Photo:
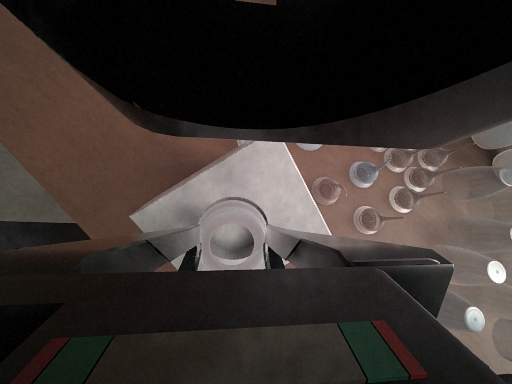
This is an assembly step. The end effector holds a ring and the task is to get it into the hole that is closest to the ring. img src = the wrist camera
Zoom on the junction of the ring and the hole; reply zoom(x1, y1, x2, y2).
zoom(170, 160, 300, 290)
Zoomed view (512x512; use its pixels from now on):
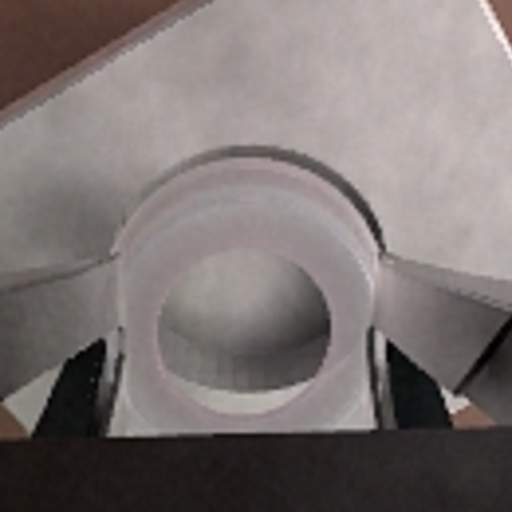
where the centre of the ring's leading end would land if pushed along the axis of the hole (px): (249, 275)
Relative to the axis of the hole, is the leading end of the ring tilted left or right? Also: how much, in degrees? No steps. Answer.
0.1° left
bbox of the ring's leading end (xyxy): [107, 157, 383, 426]
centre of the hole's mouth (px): (251, 275)
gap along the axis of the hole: 6.0 mm
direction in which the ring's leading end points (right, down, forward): [-0.10, -0.08, 0.99]
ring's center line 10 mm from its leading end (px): (246, 314)
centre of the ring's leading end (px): (247, 294)
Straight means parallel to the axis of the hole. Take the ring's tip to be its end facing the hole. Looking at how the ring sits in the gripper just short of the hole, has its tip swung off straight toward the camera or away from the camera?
Its tip has swung 12.8° away from the camera.
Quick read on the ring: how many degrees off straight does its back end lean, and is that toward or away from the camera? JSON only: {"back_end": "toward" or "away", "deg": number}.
{"back_end": "toward", "deg": 12.8}
